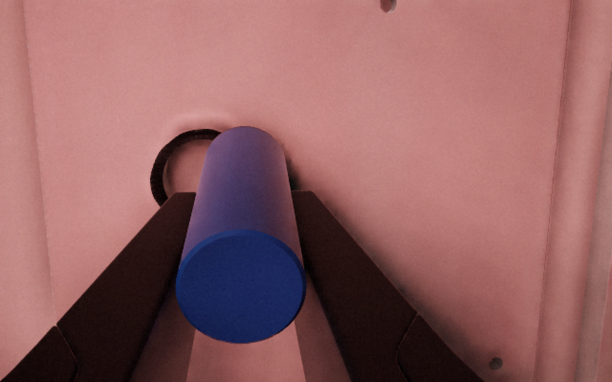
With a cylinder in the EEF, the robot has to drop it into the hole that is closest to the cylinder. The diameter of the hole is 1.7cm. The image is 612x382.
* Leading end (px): [245, 164]
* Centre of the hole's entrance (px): [204, 180]
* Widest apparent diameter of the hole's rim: 83 px
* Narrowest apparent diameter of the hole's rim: 79 px
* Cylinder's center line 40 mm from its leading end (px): [242, 256]
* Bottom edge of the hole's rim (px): [205, 219]
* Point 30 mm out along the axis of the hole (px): [194, 219]
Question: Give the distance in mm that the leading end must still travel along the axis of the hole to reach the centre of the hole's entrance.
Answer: Can't tell exactly from nearly end-on: probably 0 to 12 mm. A side view would settle it.
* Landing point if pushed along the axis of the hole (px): [244, 157]
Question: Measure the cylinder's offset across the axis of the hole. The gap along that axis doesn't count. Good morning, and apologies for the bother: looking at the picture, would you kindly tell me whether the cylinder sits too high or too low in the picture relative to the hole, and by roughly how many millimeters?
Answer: Too high, by 4.7 mm
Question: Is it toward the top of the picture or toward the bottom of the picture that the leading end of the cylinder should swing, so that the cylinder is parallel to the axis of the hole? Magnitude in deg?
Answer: Down, 7°
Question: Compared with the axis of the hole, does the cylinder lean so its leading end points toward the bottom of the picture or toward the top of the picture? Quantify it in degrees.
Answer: Up, 7°
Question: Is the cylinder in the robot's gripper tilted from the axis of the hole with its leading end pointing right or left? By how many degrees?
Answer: Right, 1°
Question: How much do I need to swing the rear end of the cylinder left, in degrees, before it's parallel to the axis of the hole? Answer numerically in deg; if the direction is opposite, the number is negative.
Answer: -1
